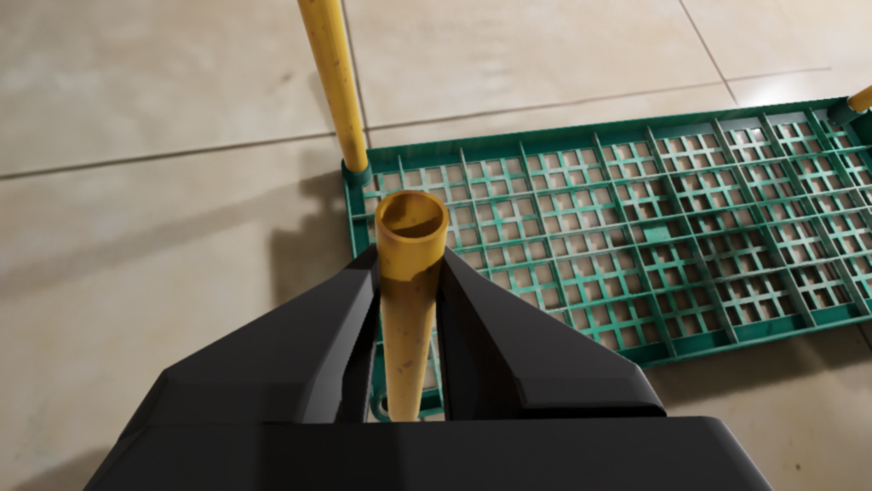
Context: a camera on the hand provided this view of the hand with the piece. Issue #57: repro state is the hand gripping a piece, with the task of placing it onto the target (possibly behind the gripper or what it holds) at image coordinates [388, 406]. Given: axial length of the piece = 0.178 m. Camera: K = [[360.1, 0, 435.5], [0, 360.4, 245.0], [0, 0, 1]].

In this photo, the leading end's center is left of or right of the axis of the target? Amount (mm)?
10.3 mm right

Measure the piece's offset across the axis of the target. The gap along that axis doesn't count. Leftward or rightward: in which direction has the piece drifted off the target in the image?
Rightward

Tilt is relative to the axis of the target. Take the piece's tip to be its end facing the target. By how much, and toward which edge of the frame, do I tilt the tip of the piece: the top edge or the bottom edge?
22° toward the top edge

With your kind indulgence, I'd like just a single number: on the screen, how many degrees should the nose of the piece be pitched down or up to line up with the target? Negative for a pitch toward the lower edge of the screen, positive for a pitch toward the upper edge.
+22°

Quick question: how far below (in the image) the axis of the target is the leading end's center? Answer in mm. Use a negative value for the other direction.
1.1

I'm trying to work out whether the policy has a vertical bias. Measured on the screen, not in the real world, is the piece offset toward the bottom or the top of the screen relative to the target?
Bottom
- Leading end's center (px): (403, 410)
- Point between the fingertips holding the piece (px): (409, 259)
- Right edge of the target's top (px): (400, 406)
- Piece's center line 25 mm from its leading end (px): (404, 397)
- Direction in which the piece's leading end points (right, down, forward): [-0.08, 0.64, 0.76]

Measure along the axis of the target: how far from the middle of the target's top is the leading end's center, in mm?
Unclear when looking along the axis: probably 0 to 18 mm. A look from the side would settle it.
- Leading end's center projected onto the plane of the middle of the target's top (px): (403, 408)
